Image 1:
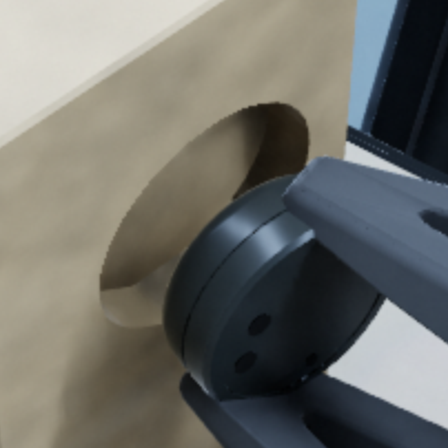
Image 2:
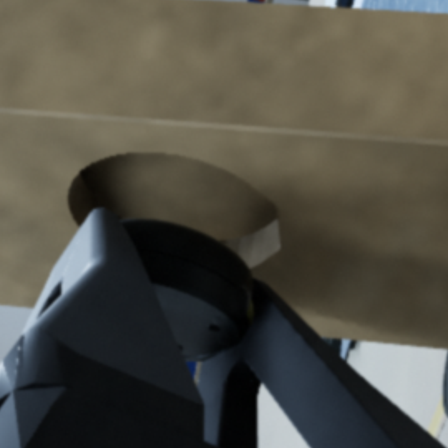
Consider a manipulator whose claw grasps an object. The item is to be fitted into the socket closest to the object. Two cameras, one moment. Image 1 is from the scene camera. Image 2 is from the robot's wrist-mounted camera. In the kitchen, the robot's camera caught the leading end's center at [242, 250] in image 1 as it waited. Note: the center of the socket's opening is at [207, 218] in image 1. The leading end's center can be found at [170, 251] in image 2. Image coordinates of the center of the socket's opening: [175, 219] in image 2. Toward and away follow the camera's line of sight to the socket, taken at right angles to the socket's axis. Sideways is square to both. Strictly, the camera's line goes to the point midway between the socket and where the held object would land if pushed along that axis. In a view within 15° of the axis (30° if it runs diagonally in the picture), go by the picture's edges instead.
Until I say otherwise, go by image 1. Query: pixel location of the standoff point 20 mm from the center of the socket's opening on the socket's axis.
[318, 318]

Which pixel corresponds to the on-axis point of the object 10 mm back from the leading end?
[292, 302]

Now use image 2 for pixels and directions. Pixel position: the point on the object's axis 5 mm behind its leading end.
[163, 278]

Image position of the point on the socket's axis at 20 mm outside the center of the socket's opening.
[151, 325]

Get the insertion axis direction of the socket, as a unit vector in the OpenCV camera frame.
[0.17, -0.82, 0.54]

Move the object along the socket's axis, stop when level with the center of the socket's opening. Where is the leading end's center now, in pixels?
[177, 218]

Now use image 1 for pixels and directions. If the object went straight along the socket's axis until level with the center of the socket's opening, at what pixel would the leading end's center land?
[207, 220]

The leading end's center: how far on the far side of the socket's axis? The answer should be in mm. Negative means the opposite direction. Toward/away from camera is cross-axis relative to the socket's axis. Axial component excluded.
0.4

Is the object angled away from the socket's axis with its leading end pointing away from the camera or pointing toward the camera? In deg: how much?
away, 5 deg

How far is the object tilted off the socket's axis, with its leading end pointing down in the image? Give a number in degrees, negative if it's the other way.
-3

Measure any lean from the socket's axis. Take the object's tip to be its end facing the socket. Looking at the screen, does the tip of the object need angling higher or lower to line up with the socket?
Lower

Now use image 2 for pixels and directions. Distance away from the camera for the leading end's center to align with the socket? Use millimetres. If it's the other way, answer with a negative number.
0.2

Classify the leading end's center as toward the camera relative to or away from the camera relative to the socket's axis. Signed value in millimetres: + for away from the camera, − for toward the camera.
-0.2
